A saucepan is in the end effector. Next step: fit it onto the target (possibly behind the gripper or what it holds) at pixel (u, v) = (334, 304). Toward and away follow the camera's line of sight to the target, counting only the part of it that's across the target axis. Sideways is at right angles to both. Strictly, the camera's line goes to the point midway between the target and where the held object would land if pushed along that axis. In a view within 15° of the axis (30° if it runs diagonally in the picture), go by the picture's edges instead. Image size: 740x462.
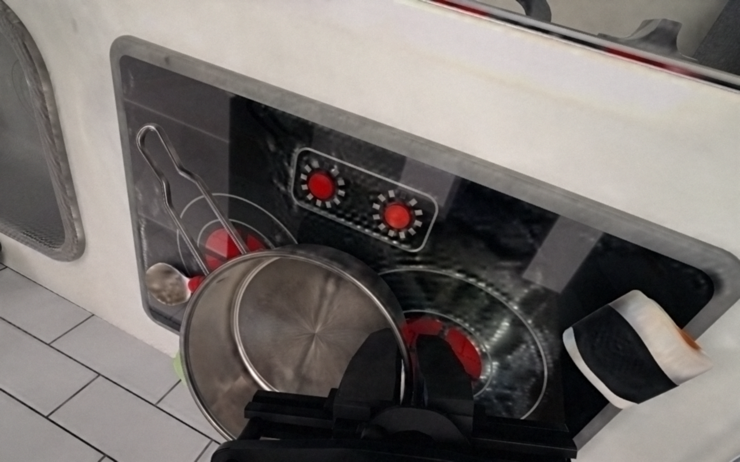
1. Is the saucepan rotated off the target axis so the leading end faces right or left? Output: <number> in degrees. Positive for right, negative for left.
-1

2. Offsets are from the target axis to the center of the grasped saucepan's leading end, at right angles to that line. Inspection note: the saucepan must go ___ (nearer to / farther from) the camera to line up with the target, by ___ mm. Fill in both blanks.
Farther from, 3.4 mm

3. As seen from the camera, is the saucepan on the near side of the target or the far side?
near

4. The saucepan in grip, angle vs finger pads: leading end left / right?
Right

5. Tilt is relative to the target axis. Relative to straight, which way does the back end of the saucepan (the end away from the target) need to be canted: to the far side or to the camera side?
Far side

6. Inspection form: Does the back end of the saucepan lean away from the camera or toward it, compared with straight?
The back end leans 18° toward the camera.

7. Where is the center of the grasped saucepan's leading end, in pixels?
(315, 332)

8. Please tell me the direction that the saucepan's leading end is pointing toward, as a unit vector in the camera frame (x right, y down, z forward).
[0.19, -0.22, 0.96]

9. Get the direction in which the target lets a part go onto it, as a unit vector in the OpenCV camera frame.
[0.36, -0.45, 0.82]

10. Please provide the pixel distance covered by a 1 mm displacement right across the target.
1.9

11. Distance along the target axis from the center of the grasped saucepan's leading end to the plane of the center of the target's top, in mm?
24.9 mm

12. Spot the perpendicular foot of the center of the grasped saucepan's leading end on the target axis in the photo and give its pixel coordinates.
(312, 335)

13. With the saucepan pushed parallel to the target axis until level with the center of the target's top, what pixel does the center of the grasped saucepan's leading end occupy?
(338, 301)

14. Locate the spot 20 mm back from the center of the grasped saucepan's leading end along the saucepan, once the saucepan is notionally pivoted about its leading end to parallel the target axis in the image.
(293, 363)
